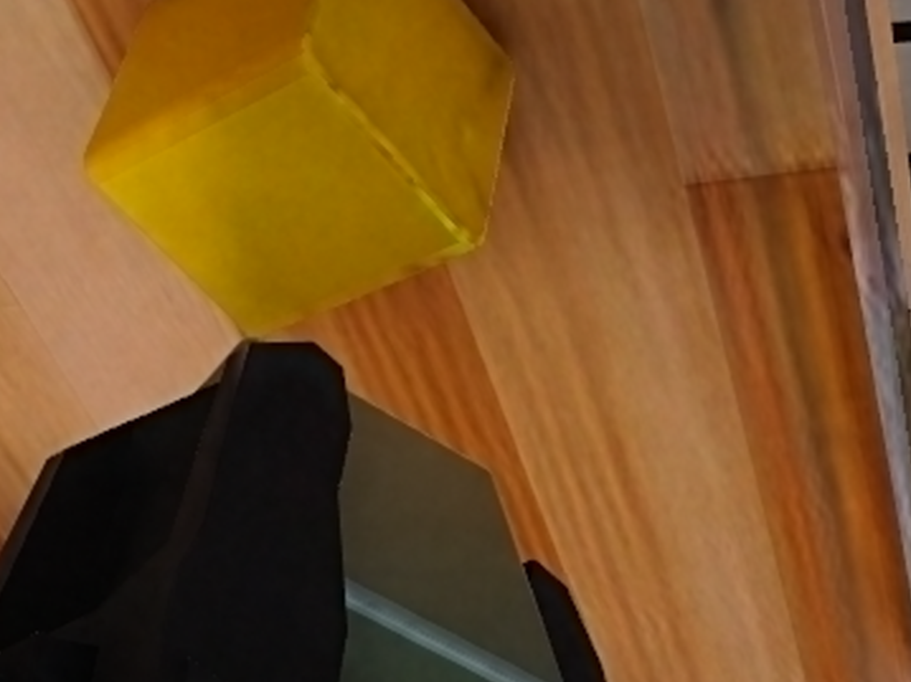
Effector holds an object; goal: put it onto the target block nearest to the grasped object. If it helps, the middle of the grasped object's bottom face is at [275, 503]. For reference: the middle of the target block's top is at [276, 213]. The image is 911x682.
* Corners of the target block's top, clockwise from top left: [75, 175], [303, 52], [484, 253], [253, 347]
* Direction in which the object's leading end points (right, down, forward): [-0.07, -0.57, 0.82]
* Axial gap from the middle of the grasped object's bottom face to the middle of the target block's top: 24.8 mm
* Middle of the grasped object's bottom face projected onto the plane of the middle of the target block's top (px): [325, 312]
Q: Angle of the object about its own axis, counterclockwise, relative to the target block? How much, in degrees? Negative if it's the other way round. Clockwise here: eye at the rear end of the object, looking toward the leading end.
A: 13.0
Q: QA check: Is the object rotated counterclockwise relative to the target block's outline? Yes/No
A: Yes
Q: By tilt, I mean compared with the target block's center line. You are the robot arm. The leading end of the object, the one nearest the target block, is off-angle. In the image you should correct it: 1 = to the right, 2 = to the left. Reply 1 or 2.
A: 1
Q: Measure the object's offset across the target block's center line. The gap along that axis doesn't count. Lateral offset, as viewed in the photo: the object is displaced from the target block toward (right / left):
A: Right
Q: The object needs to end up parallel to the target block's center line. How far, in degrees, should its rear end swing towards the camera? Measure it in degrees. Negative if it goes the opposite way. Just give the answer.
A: -16.9
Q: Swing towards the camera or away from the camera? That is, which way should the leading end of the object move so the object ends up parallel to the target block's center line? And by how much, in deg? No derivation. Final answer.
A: Towards, 16.9 degrees
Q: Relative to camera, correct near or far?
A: Near
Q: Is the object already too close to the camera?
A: No
